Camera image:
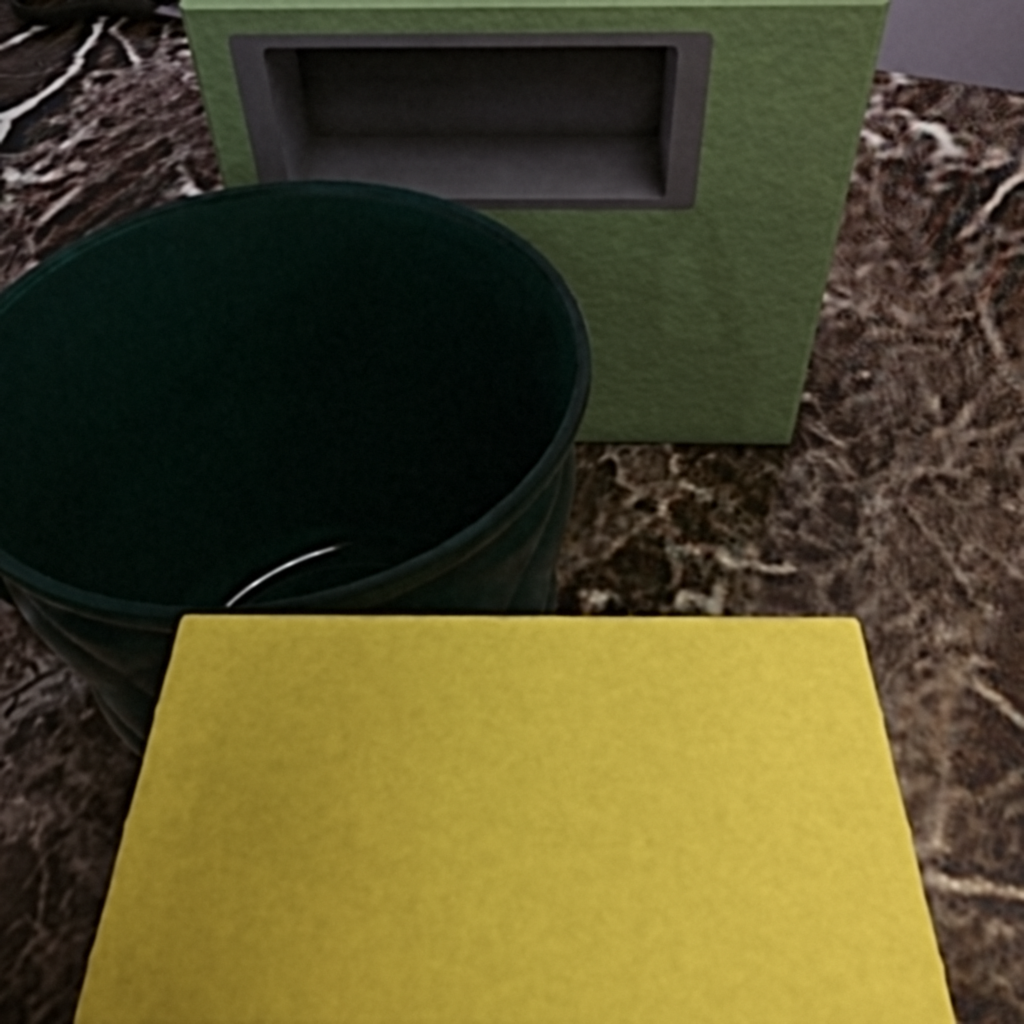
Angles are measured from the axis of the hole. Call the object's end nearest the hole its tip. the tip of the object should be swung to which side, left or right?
right
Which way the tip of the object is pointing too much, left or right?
It points too much to the left.
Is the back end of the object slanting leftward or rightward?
It slants rightward.
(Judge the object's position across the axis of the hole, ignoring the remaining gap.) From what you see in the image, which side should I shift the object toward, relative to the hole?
The left
